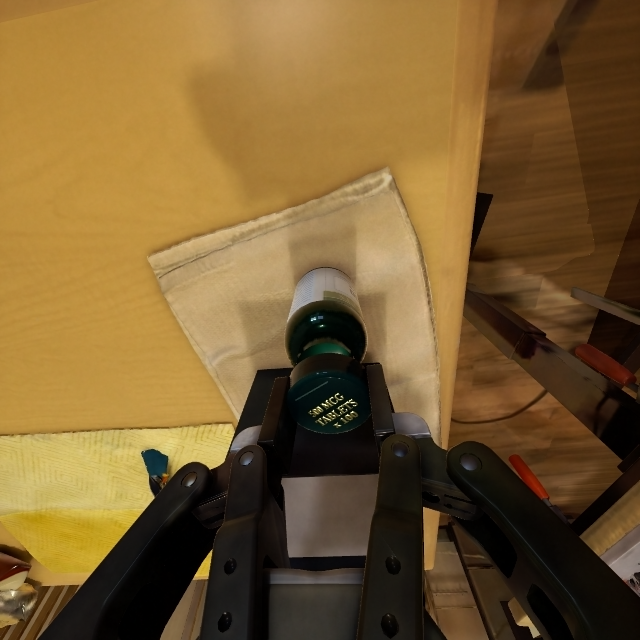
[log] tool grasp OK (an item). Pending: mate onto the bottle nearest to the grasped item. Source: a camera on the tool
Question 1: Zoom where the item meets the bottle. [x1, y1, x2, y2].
[290, 320, 410, 440]
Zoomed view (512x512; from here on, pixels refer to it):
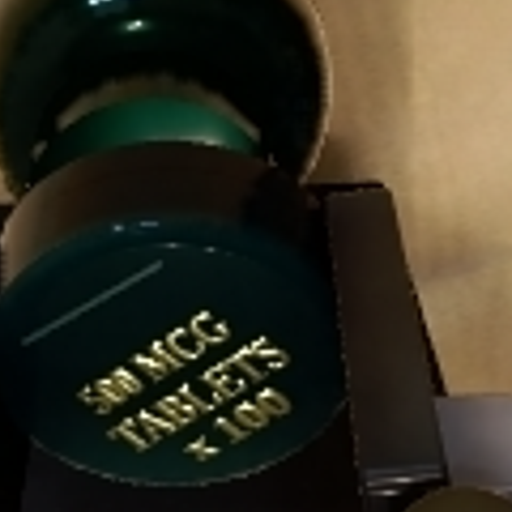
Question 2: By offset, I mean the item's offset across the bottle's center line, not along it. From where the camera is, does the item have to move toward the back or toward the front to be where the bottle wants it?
front
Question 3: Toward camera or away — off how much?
3.5 mm away from the camera.
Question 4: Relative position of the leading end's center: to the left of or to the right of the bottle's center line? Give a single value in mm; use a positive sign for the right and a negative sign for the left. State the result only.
1.8
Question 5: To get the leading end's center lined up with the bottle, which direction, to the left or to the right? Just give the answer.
Left
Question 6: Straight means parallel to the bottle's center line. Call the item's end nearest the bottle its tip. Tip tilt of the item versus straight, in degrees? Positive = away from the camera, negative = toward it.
-4°
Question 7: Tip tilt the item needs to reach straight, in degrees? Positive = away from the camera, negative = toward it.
+4°
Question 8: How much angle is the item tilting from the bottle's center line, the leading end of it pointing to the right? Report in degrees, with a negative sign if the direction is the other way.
0
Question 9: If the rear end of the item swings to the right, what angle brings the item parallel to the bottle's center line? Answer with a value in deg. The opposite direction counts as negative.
0
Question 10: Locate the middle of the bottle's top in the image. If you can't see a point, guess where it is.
(152, 207)
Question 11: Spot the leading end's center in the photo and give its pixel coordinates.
(169, 274)
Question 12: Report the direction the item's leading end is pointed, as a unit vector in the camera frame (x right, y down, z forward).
[0.02, -0.51, 0.86]
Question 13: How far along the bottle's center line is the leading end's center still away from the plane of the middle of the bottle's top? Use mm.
8.0 mm
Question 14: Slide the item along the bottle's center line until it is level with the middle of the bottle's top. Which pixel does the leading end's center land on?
(168, 230)
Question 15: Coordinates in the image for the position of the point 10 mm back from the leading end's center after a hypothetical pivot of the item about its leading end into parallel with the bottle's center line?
(170, 336)
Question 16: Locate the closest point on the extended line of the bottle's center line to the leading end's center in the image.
(153, 249)
